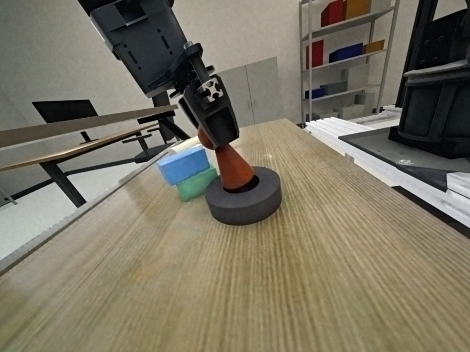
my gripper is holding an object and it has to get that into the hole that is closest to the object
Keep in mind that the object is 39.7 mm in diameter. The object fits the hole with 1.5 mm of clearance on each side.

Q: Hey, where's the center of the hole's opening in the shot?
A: (240, 182)
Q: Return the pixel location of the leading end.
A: (238, 178)
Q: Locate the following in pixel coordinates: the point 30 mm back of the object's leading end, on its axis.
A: (226, 156)
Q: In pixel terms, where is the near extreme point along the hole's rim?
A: (243, 192)
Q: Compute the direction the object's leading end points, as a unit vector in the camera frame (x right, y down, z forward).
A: [0.42, 0.77, 0.47]
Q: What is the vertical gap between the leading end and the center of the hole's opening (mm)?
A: 6 mm
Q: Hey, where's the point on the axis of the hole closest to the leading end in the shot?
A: (239, 178)
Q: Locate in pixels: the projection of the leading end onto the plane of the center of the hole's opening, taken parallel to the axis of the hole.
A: (239, 182)
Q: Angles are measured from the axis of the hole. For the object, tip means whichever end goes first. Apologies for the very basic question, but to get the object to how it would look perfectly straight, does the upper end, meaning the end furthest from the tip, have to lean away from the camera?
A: Yes
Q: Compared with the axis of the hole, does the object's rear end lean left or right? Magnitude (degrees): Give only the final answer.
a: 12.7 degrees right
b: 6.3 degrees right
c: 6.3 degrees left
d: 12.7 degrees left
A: d
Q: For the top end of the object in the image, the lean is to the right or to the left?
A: left
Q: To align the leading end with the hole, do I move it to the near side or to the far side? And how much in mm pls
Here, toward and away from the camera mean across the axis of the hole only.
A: Unclear from this view: probably between 9 mm to the near side and 2 mm to the far side. I'd look again from closer, or from another side.
